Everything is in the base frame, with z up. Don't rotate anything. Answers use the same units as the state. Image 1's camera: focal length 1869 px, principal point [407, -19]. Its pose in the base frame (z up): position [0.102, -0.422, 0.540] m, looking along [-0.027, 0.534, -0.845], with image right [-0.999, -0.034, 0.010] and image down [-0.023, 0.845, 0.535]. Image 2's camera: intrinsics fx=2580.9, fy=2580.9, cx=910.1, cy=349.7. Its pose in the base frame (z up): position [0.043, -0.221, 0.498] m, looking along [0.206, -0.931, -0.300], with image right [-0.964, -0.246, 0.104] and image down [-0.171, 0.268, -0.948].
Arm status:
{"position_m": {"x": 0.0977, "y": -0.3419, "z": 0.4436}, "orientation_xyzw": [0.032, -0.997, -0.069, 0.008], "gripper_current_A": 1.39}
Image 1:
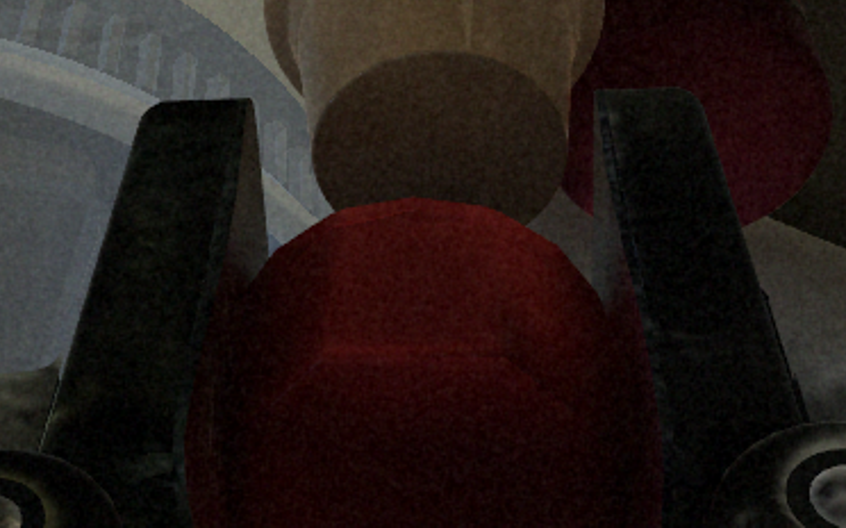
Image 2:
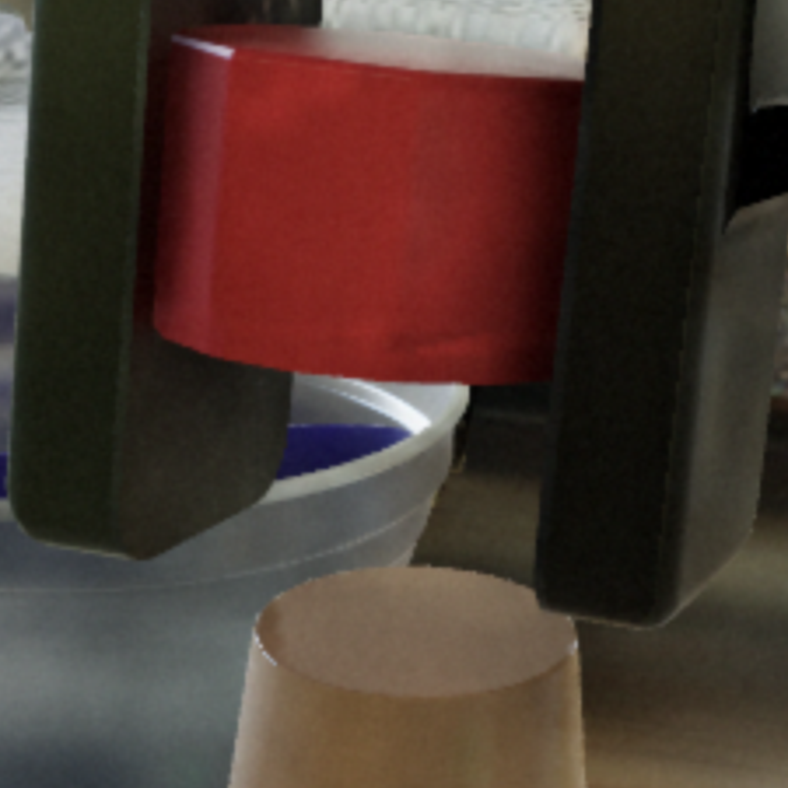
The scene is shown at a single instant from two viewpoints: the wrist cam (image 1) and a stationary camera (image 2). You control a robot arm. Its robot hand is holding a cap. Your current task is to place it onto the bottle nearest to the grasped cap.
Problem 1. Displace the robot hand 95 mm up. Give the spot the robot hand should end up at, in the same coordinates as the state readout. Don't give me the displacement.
{"x": 0.0977, "y": -0.3419, "z": 0.5386}
